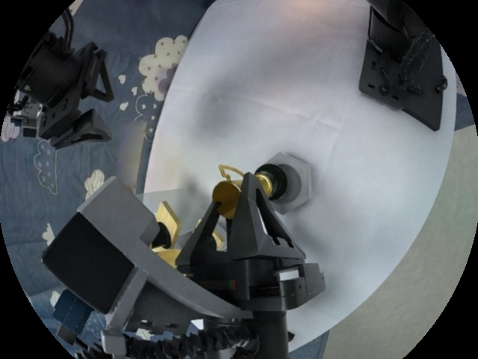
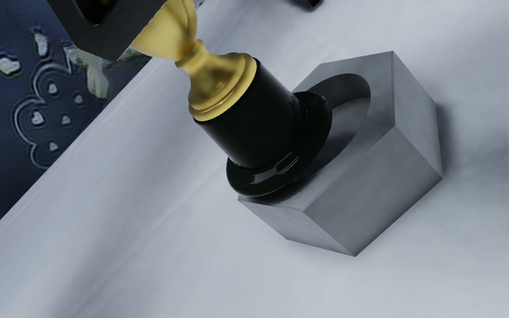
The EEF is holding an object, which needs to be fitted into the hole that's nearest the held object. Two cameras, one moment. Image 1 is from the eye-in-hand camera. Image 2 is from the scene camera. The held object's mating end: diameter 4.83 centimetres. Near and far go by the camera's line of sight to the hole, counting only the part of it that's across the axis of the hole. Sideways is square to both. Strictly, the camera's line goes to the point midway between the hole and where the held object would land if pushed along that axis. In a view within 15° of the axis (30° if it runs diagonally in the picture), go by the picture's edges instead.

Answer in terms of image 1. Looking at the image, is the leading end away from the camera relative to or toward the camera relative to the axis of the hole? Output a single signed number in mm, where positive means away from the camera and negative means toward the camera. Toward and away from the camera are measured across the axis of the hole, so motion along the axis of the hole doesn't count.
12.3
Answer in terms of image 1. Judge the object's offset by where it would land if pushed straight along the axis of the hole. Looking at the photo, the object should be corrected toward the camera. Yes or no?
Yes
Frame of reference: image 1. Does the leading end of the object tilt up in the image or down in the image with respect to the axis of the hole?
up
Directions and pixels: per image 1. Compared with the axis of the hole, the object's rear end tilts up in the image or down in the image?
down
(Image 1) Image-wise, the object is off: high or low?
High
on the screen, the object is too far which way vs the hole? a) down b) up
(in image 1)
b
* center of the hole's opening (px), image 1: (281, 184)
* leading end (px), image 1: (269, 182)
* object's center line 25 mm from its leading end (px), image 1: (262, 185)
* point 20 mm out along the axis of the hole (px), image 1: (276, 185)
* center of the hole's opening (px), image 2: (311, 126)
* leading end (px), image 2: (278, 143)
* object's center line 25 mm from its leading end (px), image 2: (235, 100)
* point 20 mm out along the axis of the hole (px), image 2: (278, 93)
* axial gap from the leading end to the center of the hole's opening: 6.9 mm
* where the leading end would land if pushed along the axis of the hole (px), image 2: (289, 154)
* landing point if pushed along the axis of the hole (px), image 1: (271, 182)
